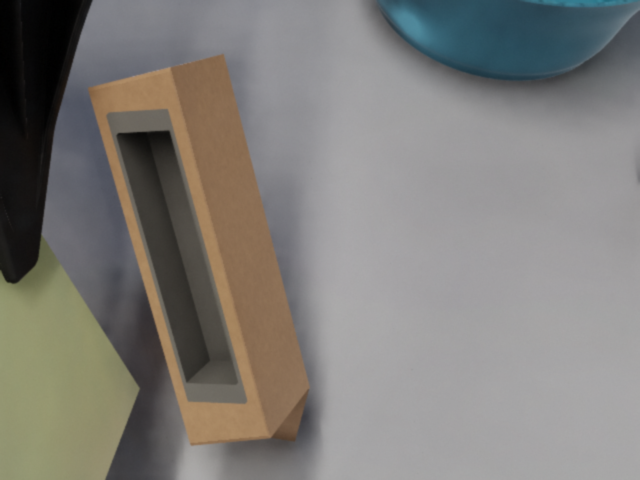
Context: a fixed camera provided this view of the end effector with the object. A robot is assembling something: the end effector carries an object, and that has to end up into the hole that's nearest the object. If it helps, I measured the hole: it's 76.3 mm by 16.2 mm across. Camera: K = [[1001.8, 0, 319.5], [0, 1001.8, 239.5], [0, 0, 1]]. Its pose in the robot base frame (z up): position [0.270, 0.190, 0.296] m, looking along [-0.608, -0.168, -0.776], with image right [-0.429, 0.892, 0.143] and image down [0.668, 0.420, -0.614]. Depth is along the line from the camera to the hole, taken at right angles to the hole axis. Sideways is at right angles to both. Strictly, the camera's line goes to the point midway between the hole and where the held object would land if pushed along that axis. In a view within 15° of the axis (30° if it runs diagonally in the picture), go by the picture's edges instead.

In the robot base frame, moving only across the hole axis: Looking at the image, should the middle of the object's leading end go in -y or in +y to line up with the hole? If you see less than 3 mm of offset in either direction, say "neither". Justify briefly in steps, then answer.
Move down in the image ≈ 8.8 mm, along [0.29, 0.82, -0.50]
Move away from the camera ≈ -27.8 mm, along [0.41, -0.58, -0.71]
y: 8.8 × 0.82 + -27.8 × -0.58 = 23.3 mm
So: +y

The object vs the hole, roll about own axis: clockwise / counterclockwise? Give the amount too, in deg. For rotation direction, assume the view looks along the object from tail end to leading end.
0 deg

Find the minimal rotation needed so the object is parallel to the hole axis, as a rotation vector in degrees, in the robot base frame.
[7, -19, -13]

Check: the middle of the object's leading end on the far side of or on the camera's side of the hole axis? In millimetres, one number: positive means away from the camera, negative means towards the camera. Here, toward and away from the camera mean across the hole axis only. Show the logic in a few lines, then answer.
Leading end at (58, 298), hole at (178, 261)
Gap along the axis ≈ 17.3 mm
Pushed straight in, it lands at (90, 279)
Its miss has a component of 83.3 px away from the camera
Scale that way ≈ 3.0 px/mm
Offset = 83.3 / 3.0 = 27.8 mm
So: 27.8

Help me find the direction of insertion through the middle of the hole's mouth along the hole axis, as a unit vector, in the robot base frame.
[-0.86, 0.00, -0.50]

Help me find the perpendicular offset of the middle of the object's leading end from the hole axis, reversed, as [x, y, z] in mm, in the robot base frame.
[-8.9, 23.2, 15.2]

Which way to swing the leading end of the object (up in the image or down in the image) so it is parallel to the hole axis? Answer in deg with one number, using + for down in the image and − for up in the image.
23

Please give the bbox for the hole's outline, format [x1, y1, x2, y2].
[118, 130, 235, 384]

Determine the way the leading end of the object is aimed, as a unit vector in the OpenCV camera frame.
[0.16, -0.63, 0.76]

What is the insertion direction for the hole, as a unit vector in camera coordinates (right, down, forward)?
[0.30, -0.27, 0.92]
